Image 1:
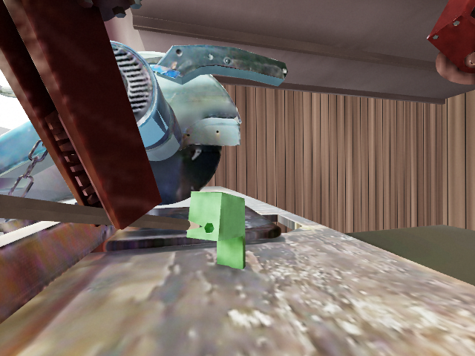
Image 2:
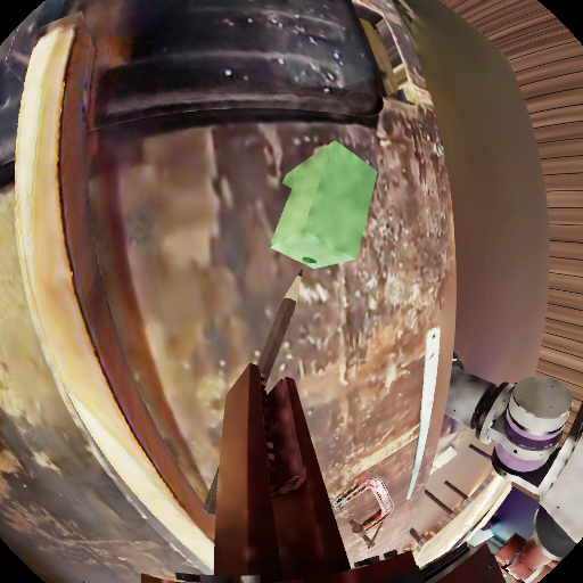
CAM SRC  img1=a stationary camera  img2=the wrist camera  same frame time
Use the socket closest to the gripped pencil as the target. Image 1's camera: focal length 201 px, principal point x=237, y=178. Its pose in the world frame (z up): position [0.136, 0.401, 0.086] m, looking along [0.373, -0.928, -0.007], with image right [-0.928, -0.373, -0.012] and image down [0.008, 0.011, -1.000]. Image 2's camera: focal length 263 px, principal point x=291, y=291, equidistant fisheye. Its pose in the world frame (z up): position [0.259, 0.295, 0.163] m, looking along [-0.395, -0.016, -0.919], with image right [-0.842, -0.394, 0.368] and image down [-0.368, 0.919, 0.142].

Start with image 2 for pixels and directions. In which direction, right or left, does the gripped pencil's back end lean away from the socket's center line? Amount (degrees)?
Left, 2°

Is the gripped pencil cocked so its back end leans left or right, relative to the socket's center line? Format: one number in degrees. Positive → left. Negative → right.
+2

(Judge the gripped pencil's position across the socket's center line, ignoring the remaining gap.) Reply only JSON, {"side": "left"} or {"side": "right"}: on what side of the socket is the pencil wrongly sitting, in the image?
{"side": "left"}

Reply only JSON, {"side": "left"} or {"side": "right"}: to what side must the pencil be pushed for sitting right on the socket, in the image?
{"side": "right"}

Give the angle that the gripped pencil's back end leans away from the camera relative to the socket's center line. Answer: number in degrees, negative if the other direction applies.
-6

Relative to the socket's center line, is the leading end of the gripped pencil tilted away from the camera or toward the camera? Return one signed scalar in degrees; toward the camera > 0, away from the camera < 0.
-6

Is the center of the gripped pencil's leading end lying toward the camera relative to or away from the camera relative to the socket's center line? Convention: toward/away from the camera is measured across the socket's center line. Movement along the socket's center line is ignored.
Toward

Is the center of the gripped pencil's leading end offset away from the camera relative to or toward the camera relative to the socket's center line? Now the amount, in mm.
Toward, 2.0 mm
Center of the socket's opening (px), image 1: x=209, y=228
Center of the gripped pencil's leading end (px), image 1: x=201, y=226
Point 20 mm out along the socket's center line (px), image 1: x=193, y=229
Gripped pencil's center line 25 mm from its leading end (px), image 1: x=176, y=224
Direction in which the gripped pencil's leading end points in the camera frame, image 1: [0.43, 0.27, 0.86]
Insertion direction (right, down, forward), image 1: [0.37, 0.19, 0.91]
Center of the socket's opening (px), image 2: x=309, y=260
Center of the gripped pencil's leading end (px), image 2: x=302, y=269
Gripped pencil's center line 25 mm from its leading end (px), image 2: x=283, y=318
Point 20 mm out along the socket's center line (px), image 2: x=296, y=299
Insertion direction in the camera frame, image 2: [0.31, -0.93, 0.20]
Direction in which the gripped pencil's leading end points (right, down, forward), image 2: [0.34, -0.89, 0.30]
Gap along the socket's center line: 6.0 mm
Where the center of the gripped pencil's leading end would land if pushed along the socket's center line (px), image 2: x=306, y=257
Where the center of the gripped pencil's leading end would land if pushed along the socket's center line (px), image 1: x=206, y=226
